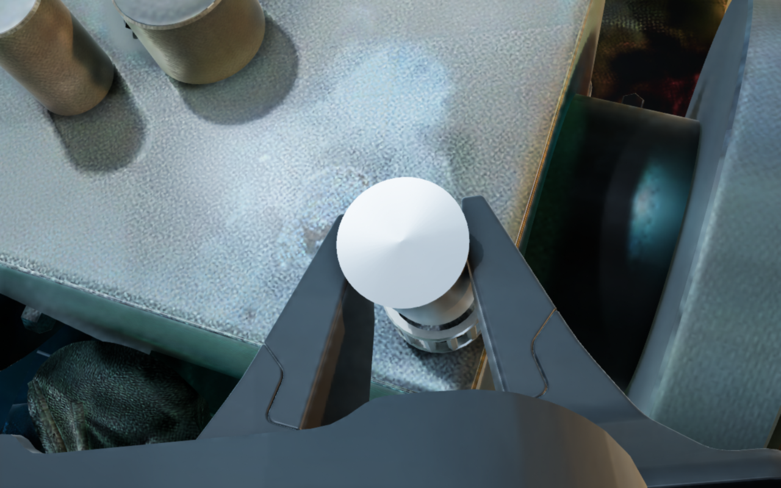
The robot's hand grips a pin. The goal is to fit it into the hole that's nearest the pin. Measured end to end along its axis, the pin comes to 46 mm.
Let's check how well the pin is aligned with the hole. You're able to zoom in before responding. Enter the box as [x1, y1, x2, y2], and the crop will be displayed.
[270, 110, 560, 400]
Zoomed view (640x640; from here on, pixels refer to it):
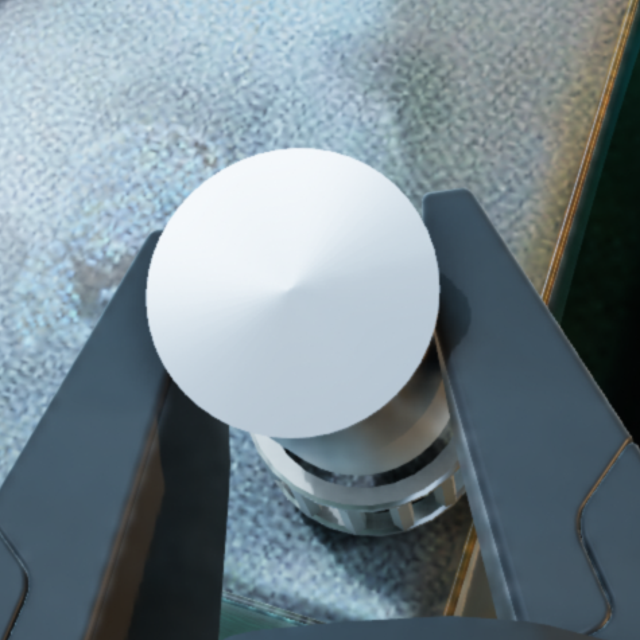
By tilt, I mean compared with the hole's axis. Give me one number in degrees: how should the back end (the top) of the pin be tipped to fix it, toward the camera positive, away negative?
-8.4°
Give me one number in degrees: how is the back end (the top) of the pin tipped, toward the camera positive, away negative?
+8.4°
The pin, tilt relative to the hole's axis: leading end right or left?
right
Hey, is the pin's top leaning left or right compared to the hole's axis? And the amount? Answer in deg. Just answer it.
left, 3.7°
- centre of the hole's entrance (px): [363, 388]
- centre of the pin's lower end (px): [358, 374]
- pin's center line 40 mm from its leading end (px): [301, 303]
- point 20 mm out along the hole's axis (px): [344, 326]
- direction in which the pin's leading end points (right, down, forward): [0.16, 0.18, 0.97]
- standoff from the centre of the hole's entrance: 6.0 mm
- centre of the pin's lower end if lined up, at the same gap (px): [358, 371]
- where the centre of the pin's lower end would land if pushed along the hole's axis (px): [363, 391]
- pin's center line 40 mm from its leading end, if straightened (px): [312, 223]
